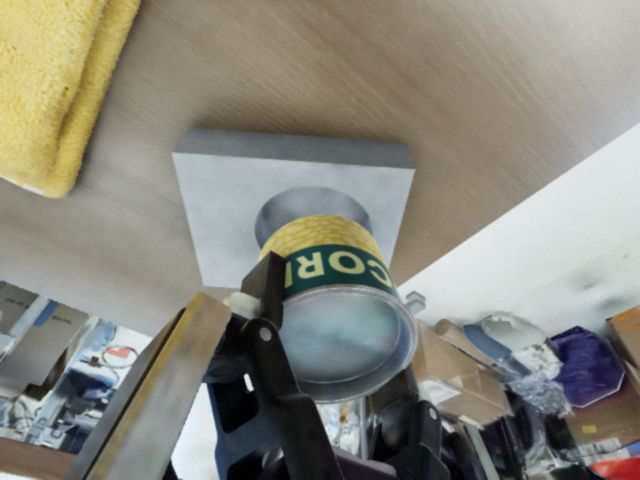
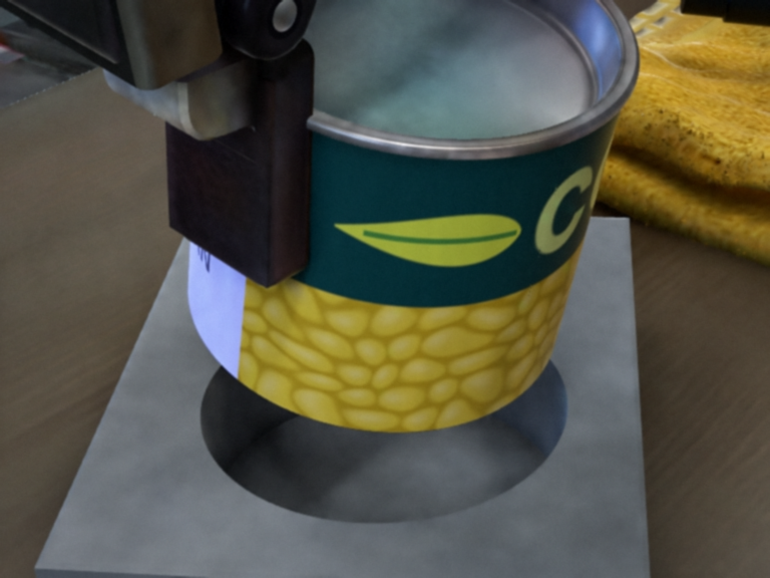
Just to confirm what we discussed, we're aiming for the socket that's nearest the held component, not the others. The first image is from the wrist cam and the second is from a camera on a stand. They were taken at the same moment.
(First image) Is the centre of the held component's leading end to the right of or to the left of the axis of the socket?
right
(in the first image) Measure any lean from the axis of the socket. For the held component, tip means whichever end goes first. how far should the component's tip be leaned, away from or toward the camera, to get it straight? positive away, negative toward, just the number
-10.4°
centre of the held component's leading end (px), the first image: (319, 268)
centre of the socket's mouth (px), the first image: (313, 235)
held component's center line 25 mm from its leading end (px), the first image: (325, 300)
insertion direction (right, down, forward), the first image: [0.04, -0.66, 0.75]
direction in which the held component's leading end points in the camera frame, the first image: [-0.11, -0.52, 0.85]
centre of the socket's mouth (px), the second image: (383, 400)
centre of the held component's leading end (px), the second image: (374, 298)
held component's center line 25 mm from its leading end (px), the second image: (393, 183)
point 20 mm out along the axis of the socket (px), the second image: (379, 309)
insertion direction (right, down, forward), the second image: [0.04, 0.84, 0.53]
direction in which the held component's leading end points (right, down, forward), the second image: [-0.13, 0.75, 0.65]
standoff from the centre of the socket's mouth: 25.3 mm
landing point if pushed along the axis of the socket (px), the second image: (379, 415)
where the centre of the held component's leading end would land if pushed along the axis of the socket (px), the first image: (321, 236)
